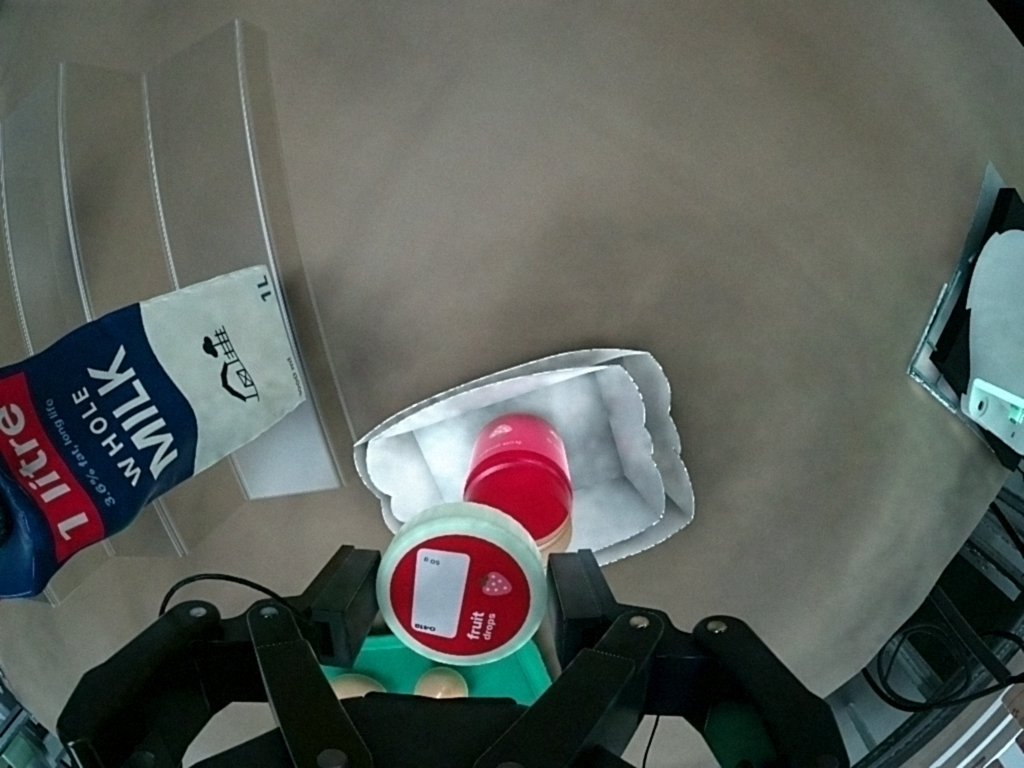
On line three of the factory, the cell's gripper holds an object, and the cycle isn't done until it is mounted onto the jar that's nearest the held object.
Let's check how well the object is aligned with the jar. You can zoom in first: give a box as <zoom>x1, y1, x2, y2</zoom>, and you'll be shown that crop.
<zoom>290, 340, 610, 660</zoom>
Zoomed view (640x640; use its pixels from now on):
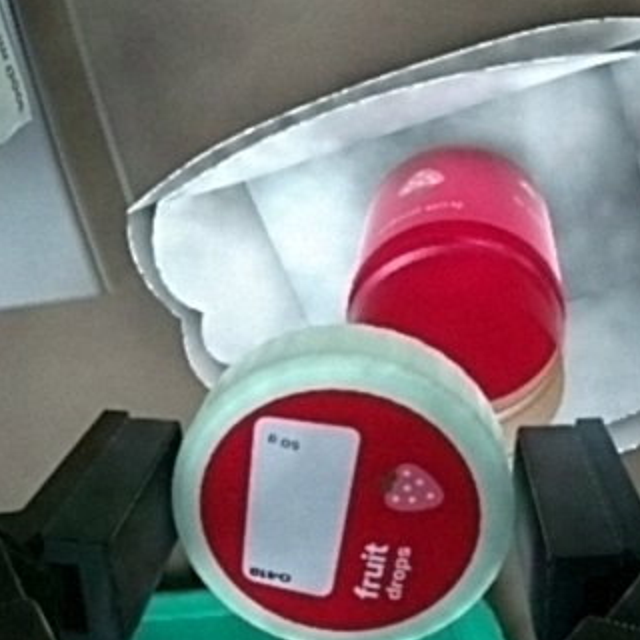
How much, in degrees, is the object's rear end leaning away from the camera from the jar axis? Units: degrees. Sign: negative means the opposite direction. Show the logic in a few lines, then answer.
Leading end at (348, 472)
10 mm back along its center line: (343, 497)
If it were straight, that would be at (342, 509)
The difference has a component of 11.0 px towards the camera
At about 4.39 px/mm, that's 11.0 / 4.39 = 2.5 mm
Its rear end leans asin(2.5 / 10) = 14° that way, so its leading end points away from the camera
Answer: -14
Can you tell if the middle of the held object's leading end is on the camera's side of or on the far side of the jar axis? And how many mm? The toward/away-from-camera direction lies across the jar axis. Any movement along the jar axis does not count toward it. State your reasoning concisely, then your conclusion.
Leading end at (348, 472), jar at (454, 385)
Gap along the axis ≈ 40.6 mm
Pushed straight on, it lands at (367, 349)
Its miss has a component of 28.4 px towards the camera
Scale that way ≈ 3.88 px/mm
Offset = 28.4 / 3.88 = 7.3 mm
Answer: 7.3 mm to the camera's side
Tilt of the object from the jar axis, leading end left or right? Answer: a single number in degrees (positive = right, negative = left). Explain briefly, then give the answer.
Leading end at (348, 472)
10 mm back along its center line: (343, 497)
If it were straight, that would be at (342, 509)
The difference has a component of 1.3 px right
At about 6.09 px/mm, that's 1.3 / 6.09 = 0.2 mm
Its rear end leans asin(0.2 / 10) = 1° that way, so its leading end points left
Answer: -1
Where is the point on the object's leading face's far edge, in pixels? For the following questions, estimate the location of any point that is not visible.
(341, 601)
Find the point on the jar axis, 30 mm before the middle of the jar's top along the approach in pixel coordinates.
(453, 474)
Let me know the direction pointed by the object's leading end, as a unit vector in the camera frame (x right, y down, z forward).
[-0.03, -0.04, 1.00]
